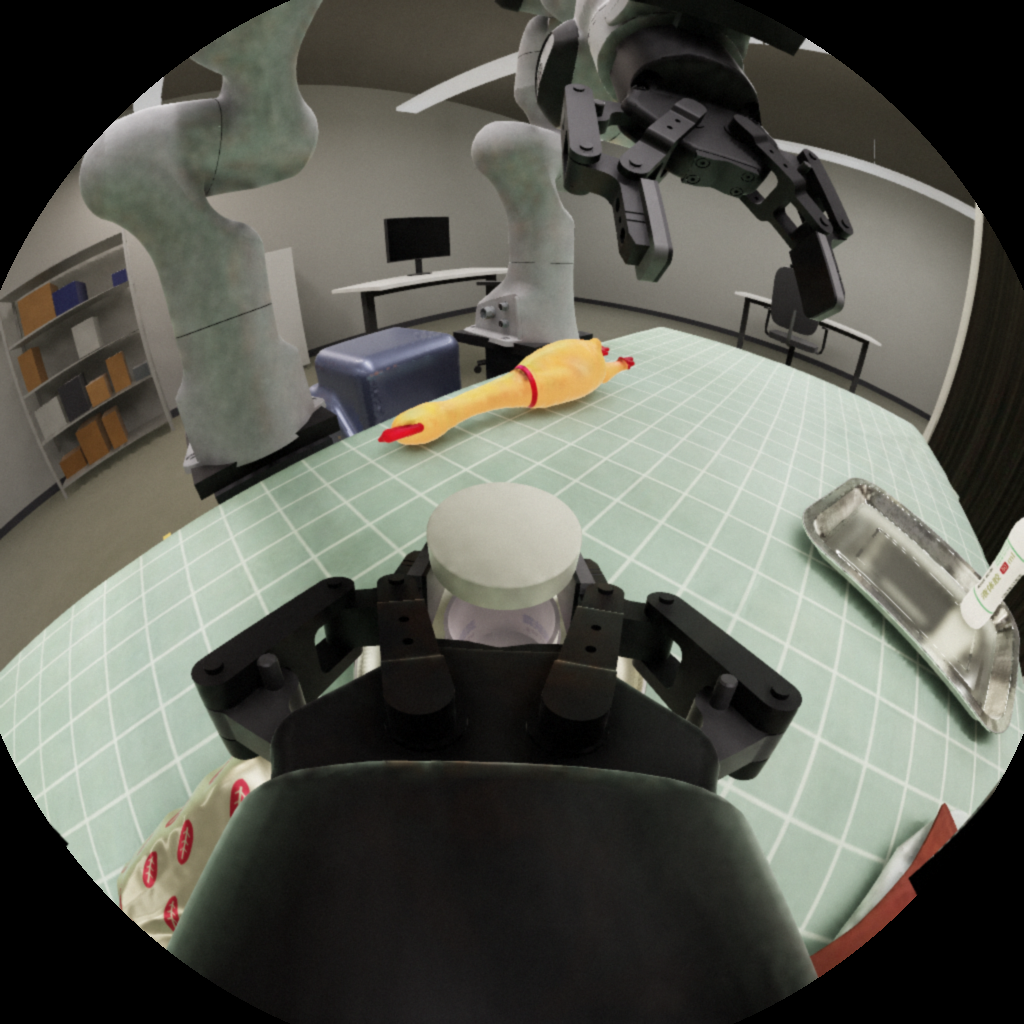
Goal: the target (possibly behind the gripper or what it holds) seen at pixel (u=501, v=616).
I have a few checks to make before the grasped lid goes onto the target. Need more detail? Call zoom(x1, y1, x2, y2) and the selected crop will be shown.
zoom(360, 450, 630, 720)
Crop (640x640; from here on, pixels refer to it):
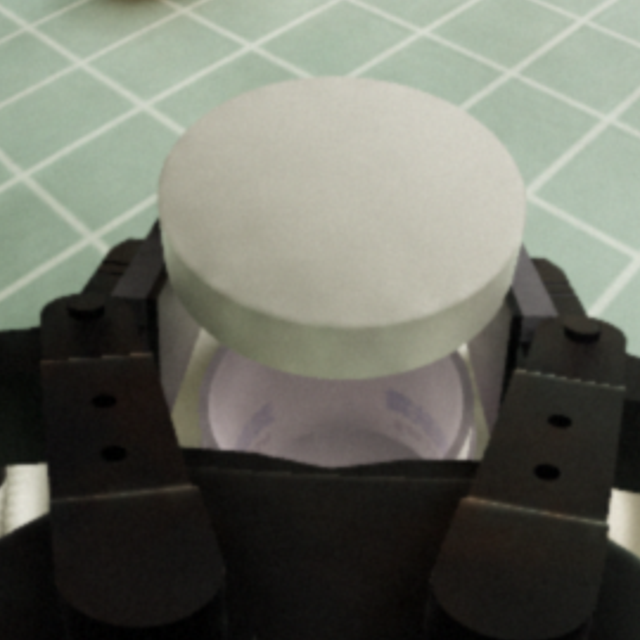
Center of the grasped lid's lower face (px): (340, 238)
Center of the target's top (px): (335, 395)
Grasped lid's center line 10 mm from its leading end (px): (342, 188)
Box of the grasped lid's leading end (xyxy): [164, 130, 514, 379]
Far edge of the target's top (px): (331, 292)
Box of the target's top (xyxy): [198, 293, 474, 516]
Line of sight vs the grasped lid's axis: 45°
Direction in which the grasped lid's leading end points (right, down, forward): [-0.05, 0.77, 0.63]
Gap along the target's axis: 26.0 mm
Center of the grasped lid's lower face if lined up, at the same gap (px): (330, 289)
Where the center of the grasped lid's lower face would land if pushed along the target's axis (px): (343, 346)

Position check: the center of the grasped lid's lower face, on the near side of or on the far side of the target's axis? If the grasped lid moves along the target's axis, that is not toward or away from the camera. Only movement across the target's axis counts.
Far side

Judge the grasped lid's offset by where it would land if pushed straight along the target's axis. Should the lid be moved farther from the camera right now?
No

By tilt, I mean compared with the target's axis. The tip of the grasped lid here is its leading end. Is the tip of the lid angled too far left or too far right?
Too far left

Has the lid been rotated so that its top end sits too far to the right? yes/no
yes
